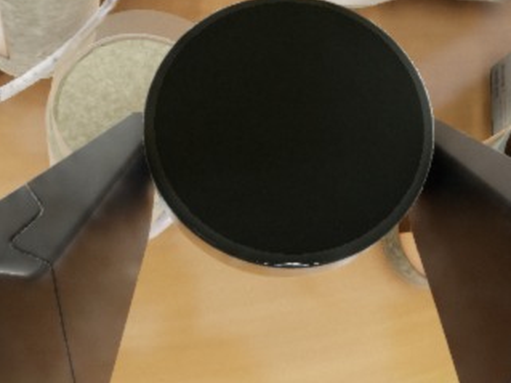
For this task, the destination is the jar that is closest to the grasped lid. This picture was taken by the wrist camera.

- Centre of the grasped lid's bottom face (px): (284, 145)
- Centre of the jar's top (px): (141, 114)
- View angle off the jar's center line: 20°
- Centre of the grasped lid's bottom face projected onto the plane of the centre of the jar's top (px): (229, 192)
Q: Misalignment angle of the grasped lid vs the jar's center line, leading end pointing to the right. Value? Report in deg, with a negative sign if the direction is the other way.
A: 13
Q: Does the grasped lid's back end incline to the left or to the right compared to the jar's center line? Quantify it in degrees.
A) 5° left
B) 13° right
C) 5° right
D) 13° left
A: D
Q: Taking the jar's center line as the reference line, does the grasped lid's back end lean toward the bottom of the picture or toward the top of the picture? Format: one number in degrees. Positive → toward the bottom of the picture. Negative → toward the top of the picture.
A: -3
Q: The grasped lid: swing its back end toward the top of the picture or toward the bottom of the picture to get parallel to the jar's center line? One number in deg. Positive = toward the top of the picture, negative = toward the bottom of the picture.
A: -3
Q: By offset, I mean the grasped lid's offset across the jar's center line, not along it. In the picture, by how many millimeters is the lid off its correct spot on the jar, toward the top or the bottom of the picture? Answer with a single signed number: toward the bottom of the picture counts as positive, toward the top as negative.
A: +17.0 mm
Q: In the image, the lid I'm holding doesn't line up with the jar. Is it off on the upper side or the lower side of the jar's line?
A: lower
